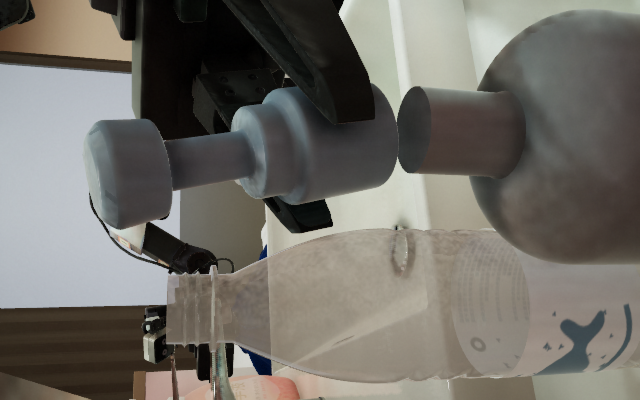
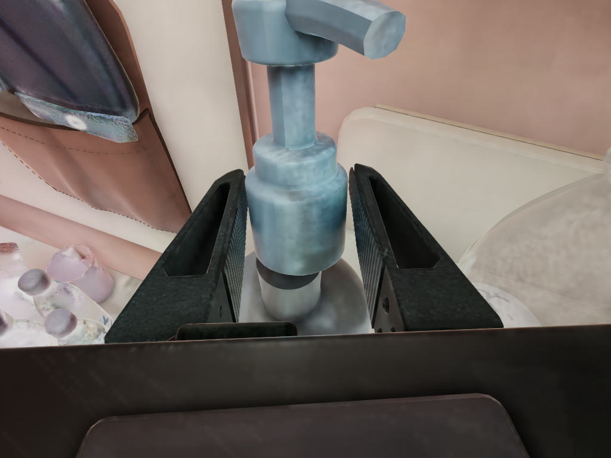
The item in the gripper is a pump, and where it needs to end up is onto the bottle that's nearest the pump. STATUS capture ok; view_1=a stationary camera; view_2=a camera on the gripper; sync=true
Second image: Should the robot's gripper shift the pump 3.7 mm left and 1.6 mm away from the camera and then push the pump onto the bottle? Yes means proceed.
No. Tilt the pump's tail end 18 deg towards the camera, pivoting on its leading end. Then make that move, and guide it straight on.
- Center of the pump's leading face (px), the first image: (366, 134)
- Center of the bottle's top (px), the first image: (412, 130)
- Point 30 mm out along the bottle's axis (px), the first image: (304, 123)
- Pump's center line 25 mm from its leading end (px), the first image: (285, 147)
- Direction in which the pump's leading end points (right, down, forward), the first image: [0.86, -0.18, 0.47]
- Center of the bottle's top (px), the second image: (289, 259)
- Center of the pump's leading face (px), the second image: (299, 245)
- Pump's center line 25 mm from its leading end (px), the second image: (296, 177)
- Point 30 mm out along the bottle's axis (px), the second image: (286, 206)
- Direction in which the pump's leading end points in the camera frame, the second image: [0.03, 0.80, 0.60]
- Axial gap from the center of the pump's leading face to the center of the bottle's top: 11.6 mm
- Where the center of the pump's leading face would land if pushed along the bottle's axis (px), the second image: (299, 263)
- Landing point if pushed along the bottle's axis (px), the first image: (406, 136)
